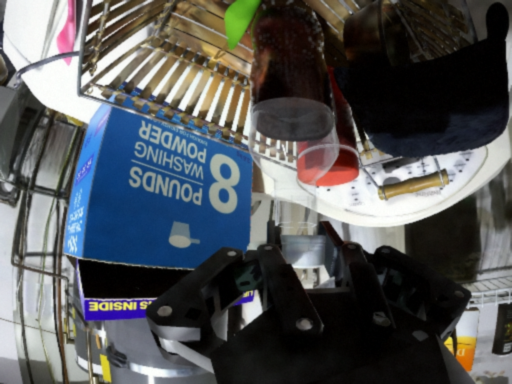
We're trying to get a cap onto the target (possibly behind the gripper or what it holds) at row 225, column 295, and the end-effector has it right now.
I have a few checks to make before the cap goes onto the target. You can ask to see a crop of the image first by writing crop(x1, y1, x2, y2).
crop(250, 200, 350, 300)
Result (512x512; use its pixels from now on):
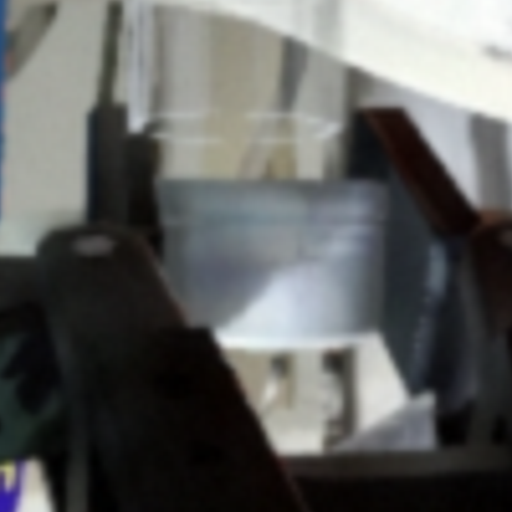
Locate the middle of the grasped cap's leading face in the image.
x=263, y=182
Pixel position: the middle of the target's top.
x=233, y=129
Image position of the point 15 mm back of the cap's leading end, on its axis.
x=259, y=302
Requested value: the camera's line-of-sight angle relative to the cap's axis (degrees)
88°
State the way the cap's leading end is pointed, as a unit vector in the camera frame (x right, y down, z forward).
[0.04, -0.98, 0.20]
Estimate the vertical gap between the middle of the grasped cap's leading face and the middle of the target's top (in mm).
5.6 mm
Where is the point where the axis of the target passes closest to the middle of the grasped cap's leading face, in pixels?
x=232, y=175
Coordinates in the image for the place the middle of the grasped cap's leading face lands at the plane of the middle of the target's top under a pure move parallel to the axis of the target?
x=264, y=137
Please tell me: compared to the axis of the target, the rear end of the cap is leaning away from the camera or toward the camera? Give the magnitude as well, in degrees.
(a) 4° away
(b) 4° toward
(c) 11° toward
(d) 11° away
a
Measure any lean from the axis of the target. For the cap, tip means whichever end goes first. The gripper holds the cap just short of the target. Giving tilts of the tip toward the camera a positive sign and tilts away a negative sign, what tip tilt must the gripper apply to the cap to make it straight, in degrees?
-4°
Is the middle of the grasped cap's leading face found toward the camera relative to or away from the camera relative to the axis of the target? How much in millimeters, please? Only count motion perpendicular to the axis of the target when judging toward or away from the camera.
Can't tell exactly from this view: somewhere between 8.0 mm toward and 10.0 mm away. A closer look or another angle would help.
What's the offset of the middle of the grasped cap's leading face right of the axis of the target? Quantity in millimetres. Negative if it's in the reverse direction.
3.8
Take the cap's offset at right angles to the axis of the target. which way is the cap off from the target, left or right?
right
